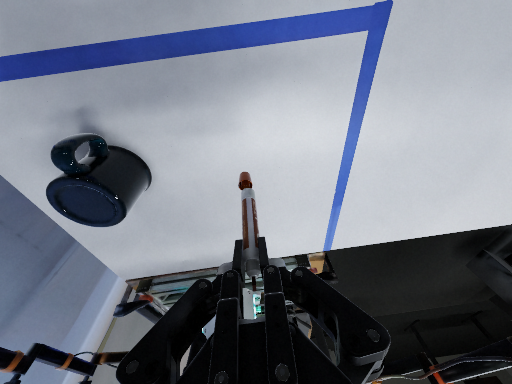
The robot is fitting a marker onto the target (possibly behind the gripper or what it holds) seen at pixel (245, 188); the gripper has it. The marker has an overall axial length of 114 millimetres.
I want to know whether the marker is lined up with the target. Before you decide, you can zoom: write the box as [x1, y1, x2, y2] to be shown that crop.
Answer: [190, 150, 290, 250]
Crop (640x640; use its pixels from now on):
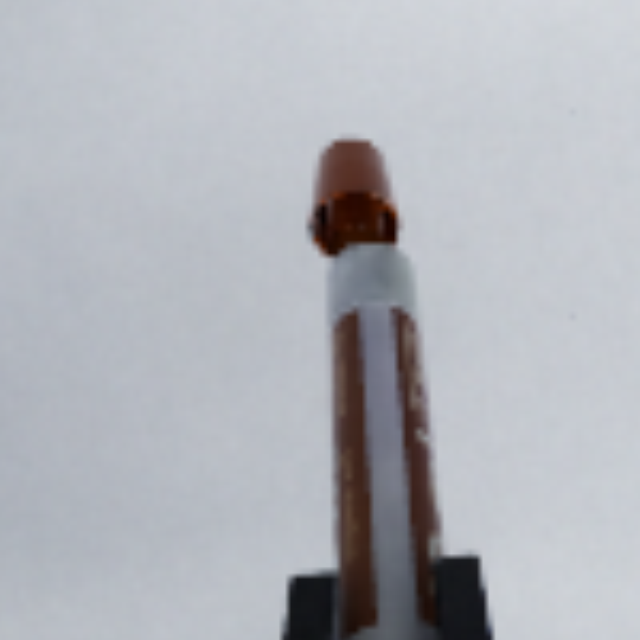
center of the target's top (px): x=356, y=244
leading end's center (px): x=371, y=276
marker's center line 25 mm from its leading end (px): x=377, y=369
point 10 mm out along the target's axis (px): x=358, y=275
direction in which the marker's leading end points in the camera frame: [-0.08, -0.66, 0.74]
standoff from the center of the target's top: 3 mm
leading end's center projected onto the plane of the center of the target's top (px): x=370, y=265
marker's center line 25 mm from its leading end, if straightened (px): x=378, y=361
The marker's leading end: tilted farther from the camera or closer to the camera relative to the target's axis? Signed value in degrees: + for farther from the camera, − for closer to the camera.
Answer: -4
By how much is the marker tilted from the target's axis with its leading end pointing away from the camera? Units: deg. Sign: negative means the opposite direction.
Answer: -4
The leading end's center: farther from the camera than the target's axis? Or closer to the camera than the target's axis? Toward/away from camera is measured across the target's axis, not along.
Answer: farther
